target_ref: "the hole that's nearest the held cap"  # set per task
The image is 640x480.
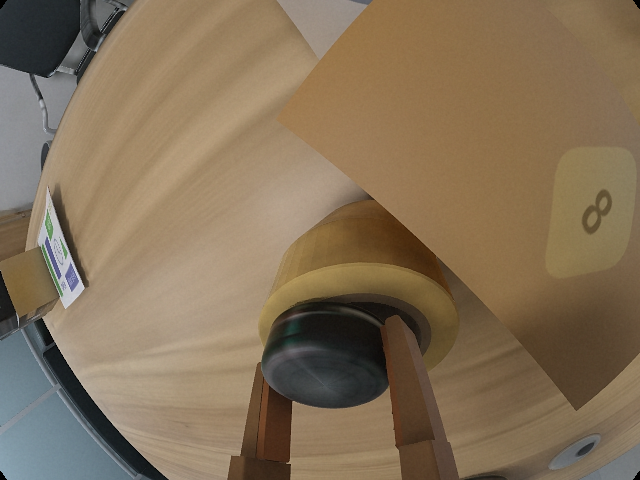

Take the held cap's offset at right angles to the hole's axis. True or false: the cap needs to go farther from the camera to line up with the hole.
True

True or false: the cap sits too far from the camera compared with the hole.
False

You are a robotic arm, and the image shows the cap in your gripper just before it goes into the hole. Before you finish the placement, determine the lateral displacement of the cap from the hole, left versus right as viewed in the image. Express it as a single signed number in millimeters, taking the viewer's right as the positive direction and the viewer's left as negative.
-10.0 mm
